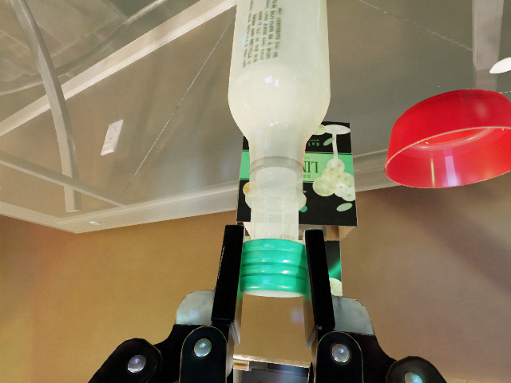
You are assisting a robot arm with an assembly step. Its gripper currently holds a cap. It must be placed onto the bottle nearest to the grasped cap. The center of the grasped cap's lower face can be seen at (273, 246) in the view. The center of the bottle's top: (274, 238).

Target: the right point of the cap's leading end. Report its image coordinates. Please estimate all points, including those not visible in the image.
(307, 247)

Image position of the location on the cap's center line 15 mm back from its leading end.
(272, 286)

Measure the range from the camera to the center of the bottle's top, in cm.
12.9 cm

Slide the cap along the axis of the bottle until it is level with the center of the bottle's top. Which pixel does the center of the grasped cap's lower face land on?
(274, 236)

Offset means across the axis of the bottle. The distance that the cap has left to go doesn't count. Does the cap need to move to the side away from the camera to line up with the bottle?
Yes

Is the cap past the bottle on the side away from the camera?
No

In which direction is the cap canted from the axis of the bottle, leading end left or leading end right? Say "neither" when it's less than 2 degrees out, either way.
neither

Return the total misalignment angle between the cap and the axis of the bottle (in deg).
1.2 degrees
